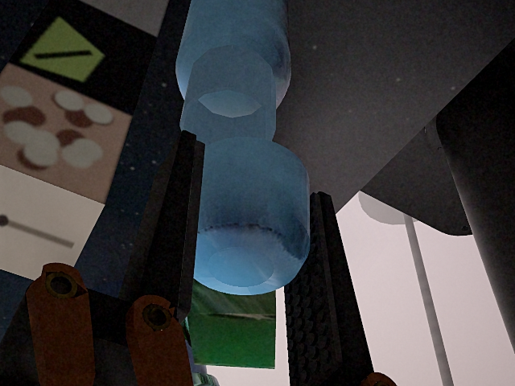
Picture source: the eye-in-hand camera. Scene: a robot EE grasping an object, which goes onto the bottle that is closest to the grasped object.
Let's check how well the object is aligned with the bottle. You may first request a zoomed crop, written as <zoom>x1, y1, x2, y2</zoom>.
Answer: <zoom>100, 20, 360, 280</zoom>
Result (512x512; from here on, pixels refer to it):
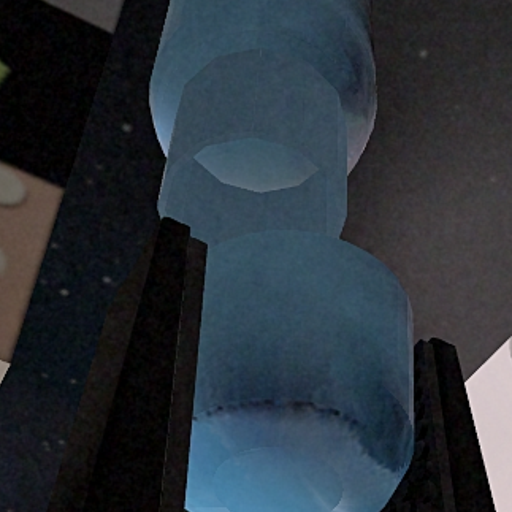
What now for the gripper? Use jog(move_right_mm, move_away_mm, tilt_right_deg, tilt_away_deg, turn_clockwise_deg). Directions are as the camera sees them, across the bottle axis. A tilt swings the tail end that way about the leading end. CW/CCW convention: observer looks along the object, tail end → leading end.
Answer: jog(-7.7, -1.9, 1, -5, 0)
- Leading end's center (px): (290, 322)
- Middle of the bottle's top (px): (252, 213)
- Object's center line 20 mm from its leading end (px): (283, 419)
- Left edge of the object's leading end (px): (168, 312)
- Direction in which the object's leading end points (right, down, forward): [0.04, -0.72, 0.69]
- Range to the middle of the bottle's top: 21.0 cm
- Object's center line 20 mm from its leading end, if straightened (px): (286, 411)
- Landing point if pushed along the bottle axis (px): (295, 225)
